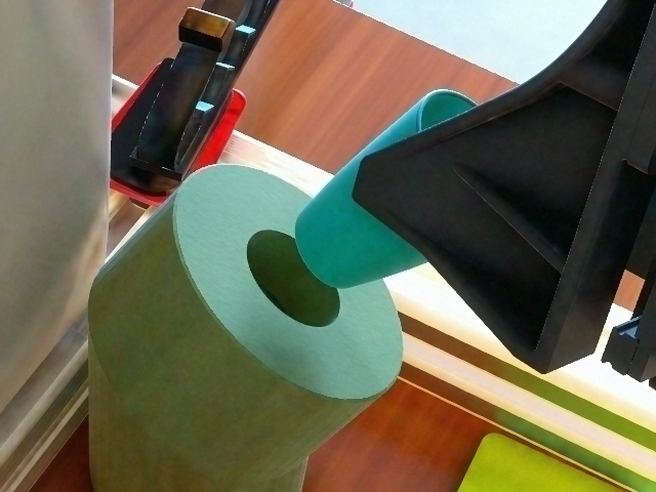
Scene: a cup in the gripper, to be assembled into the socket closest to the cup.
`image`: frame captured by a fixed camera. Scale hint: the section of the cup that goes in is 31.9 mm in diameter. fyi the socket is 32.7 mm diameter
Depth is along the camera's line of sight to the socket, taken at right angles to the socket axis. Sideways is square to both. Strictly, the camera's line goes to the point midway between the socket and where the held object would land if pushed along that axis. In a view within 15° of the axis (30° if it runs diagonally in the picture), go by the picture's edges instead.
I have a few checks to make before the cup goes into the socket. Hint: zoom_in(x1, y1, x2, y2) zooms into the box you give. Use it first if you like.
zoom_in(190, 130, 430, 370)
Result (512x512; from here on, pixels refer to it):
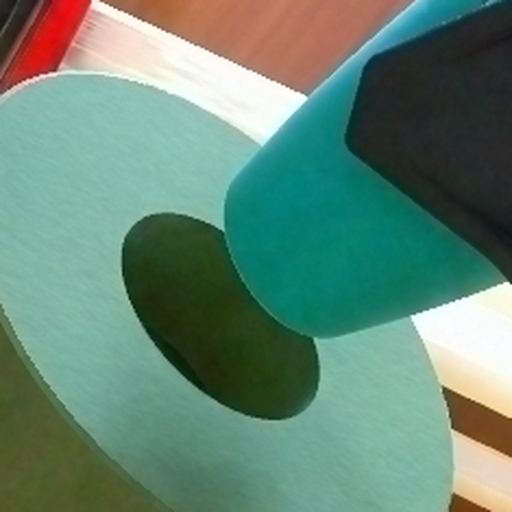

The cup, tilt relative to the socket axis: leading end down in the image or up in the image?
Up

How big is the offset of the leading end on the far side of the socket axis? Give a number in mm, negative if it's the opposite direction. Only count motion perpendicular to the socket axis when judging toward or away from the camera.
+0.5

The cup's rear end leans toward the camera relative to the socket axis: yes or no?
Yes

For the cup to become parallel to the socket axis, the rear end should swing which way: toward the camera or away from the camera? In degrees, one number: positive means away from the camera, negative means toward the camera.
+6

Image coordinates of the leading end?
(290, 252)

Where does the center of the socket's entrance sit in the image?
(222, 314)

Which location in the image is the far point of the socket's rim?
(270, 269)

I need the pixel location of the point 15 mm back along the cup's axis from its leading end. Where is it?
(372, 202)

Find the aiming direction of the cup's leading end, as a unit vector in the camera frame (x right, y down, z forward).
[-0.68, 0.42, 0.60]

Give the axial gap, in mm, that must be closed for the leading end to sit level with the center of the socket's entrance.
13.7 mm

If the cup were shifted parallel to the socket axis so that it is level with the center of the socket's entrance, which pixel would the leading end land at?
(224, 314)

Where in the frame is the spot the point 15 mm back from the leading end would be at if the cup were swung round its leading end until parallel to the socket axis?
(365, 183)

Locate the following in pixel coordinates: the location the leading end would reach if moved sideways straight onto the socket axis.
(288, 253)
